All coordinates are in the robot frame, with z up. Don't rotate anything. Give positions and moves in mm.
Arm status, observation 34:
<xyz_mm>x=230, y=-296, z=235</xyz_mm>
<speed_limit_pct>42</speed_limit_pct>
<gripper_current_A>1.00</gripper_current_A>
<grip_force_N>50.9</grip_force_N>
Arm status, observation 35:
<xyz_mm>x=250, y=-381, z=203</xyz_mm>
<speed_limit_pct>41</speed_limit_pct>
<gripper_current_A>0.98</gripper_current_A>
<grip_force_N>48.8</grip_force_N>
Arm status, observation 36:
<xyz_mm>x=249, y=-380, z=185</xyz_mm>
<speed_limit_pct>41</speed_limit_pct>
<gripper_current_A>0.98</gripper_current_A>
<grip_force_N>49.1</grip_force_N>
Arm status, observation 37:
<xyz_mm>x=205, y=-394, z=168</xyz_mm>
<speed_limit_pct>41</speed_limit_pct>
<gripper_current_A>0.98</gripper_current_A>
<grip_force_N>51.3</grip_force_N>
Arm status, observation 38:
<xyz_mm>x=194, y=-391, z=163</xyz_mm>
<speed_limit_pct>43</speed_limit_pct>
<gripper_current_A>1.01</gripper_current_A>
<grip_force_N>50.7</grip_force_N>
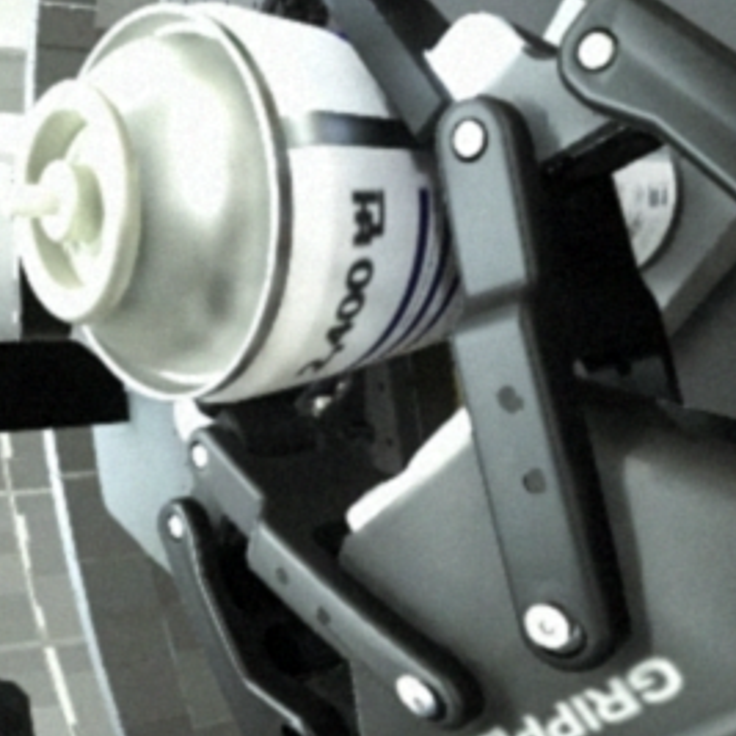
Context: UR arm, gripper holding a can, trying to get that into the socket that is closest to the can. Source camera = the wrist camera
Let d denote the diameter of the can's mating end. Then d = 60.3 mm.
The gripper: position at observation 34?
x=230, y=-296, z=235
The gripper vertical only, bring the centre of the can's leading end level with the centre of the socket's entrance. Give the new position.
x=194, y=-391, z=153
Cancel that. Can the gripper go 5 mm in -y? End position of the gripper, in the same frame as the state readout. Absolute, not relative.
x=194, y=-396, z=163
